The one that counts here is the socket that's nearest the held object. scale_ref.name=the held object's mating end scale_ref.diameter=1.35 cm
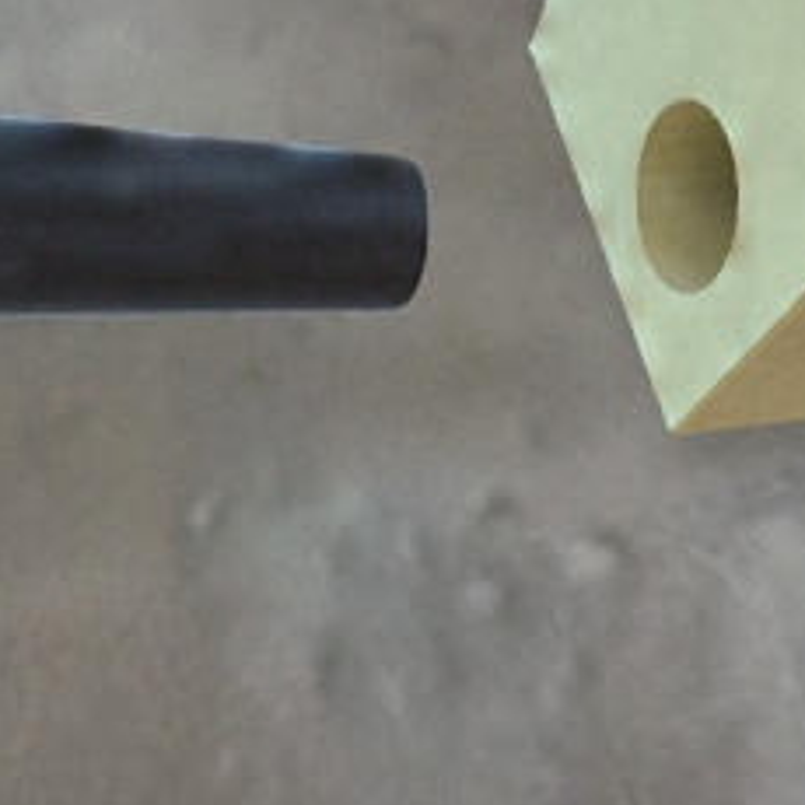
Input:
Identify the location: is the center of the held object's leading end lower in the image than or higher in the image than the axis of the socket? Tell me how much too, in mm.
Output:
1 mm lower
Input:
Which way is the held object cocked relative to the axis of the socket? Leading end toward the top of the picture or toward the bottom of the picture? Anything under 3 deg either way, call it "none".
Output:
Down
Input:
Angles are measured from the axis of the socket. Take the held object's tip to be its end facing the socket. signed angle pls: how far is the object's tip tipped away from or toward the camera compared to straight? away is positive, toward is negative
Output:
+5.1°
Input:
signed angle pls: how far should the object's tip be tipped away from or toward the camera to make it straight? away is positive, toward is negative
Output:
-5.1°
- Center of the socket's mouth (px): (682, 198)
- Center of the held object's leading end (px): (406, 234)
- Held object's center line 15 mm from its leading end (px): (212, 227)
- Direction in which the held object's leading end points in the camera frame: [0.98, 0.01, 0.18]
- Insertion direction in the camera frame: [0.99, -0.11, 0.08]
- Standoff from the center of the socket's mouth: 22 mm
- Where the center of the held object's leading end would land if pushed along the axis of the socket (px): (685, 205)
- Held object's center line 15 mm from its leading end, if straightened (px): (212, 255)
